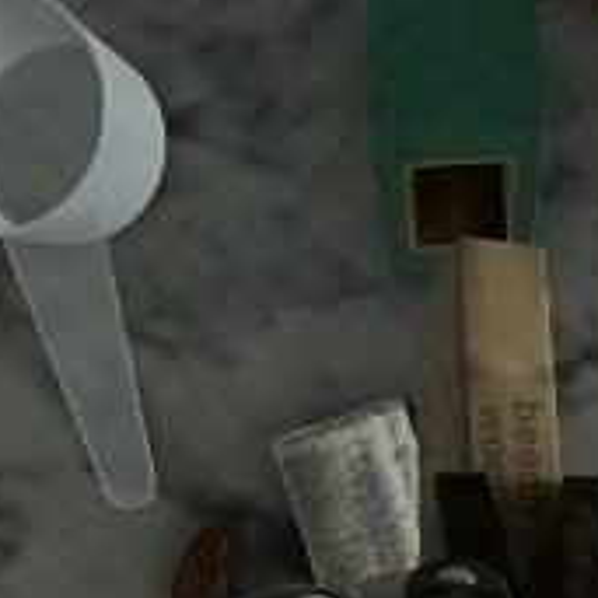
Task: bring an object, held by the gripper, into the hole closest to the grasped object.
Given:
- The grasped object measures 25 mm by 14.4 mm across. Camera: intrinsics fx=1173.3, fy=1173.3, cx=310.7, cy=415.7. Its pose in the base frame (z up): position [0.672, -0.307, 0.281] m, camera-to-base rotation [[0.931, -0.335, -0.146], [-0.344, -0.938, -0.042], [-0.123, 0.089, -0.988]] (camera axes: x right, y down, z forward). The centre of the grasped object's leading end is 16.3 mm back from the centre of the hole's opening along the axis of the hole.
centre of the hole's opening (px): (459, 207)
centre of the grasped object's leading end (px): (476, 279)
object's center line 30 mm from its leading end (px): (483, 445)
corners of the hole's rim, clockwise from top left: (406, 167), (510, 161), (506, 242), (414, 247)
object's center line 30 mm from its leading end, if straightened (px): (483, 450)
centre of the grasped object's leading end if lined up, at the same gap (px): (462, 291)
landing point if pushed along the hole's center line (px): (472, 194)

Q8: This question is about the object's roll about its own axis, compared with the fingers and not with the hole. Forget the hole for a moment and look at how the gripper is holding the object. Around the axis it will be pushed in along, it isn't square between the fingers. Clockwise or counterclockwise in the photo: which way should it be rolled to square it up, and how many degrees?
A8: counterclockwise, 10 degrees

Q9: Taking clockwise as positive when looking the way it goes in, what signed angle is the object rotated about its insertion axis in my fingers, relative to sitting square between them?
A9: 10°

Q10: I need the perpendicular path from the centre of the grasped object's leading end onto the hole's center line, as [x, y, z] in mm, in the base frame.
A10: [-2.7, -1.0, -3.7]

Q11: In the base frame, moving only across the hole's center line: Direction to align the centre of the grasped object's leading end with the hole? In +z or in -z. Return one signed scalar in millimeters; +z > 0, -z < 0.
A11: -3.7

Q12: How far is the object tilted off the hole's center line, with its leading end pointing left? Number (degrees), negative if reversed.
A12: 0

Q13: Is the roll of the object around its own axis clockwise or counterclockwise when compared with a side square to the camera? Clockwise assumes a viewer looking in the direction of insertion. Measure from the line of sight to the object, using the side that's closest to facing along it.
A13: clockwise

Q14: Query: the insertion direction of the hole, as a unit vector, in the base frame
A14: [0.27, 0.86, -0.42]

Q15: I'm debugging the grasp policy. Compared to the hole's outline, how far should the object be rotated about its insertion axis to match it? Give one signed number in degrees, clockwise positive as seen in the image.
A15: -19°

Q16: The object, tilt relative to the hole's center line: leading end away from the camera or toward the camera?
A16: away

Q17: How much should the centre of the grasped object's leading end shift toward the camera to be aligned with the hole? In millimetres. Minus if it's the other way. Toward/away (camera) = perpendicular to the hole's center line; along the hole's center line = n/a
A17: -4.1
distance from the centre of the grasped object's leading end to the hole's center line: 4.7 mm
